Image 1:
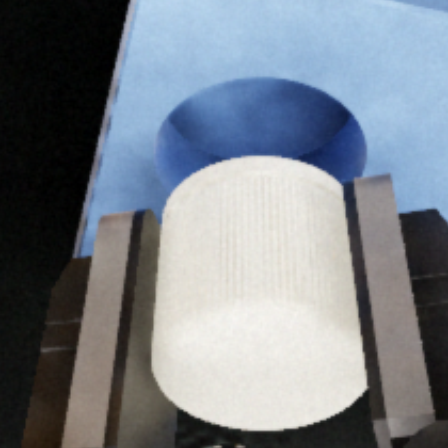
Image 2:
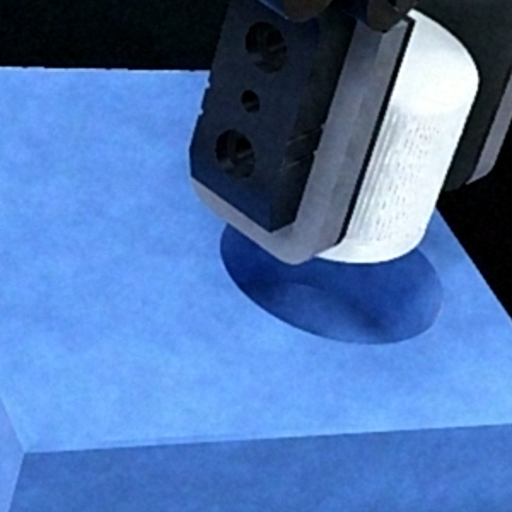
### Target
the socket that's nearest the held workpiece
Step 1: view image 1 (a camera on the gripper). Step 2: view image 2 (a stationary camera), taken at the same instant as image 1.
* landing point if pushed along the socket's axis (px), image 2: (308,244)
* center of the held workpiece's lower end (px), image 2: (324,198)
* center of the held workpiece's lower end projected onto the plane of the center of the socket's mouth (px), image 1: (259,184)
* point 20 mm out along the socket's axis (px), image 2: (374,152)
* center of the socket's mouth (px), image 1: (259,158)
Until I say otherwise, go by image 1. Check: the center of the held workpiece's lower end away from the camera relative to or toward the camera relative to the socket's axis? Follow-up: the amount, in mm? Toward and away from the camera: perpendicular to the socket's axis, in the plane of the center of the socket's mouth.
away, 5.8 mm
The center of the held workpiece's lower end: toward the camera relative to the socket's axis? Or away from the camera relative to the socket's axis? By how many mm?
away, 5.8 mm
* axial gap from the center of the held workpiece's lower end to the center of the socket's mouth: 8.1 mm
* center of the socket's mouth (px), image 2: (332,269)
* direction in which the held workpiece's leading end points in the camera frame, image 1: [0.02, -0.63, 0.77]
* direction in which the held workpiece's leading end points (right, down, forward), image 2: [-0.27, 0.79, 0.55]
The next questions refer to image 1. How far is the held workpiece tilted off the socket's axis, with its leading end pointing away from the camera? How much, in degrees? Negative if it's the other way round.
0.1
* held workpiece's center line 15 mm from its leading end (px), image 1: (261,308)
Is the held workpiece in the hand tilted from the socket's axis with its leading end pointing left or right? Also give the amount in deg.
left, 0.2 degrees
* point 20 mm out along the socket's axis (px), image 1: (261,263)
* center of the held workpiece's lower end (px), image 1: (259,225)
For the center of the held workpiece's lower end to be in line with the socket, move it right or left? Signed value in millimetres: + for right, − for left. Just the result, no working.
0.2
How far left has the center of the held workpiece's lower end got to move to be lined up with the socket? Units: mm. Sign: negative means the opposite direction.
-0.2
